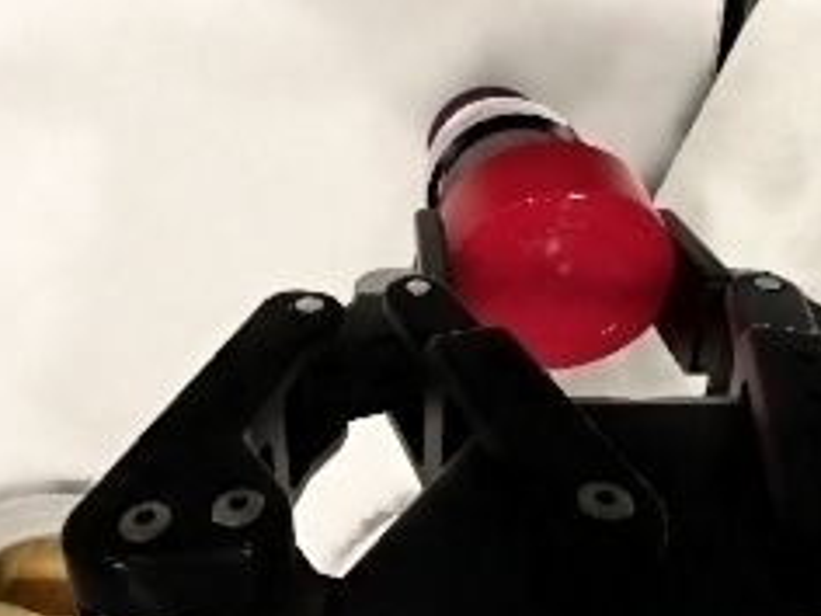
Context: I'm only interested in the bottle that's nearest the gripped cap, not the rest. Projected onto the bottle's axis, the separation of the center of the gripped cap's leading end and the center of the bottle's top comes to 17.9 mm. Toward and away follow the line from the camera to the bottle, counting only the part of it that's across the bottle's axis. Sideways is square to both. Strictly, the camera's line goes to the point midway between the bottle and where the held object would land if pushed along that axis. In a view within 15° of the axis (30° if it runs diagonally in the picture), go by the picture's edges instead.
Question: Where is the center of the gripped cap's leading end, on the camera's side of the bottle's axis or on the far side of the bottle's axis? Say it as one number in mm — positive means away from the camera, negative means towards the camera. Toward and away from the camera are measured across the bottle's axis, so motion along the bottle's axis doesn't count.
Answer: 2.1

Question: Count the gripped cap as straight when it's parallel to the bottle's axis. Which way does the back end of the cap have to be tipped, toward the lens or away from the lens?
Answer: Toward the lens

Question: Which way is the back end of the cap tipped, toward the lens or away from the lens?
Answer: Away from the lens
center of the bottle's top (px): [519, 212]
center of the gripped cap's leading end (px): [541, 233]
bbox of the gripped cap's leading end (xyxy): [434, 139, 649, 312]
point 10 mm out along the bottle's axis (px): [524, 221]
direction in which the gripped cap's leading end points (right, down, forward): [-0.03, -0.60, 0.80]
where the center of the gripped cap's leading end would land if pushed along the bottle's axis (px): [530, 215]
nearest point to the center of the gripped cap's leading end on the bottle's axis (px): [528, 230]
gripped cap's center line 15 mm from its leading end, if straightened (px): [551, 252]
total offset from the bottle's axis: 3.0 mm
